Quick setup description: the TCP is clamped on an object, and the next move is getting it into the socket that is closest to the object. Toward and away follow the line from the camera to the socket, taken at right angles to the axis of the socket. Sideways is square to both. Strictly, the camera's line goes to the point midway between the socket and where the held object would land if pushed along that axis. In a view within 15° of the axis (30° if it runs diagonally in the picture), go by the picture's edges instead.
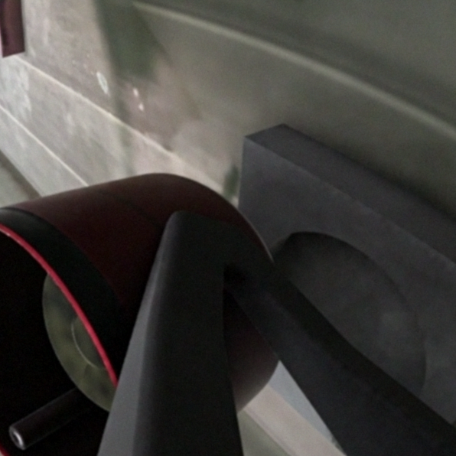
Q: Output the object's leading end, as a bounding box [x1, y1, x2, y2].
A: [88, 173, 287, 408]
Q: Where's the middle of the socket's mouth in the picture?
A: [331, 333]
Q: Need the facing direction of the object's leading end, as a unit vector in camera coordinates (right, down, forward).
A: [0.61, -0.30, 0.74]
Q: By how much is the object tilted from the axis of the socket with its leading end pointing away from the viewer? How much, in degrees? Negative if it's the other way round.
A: +21
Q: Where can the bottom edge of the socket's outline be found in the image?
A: [385, 421]
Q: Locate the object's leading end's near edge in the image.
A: [256, 226]
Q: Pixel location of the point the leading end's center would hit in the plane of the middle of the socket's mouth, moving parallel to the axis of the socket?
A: [280, 239]
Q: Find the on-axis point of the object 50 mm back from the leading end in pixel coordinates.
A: [15, 381]
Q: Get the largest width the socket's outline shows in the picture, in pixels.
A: 215 px
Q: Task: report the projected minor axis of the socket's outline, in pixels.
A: 137 px
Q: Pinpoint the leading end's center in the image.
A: [173, 298]
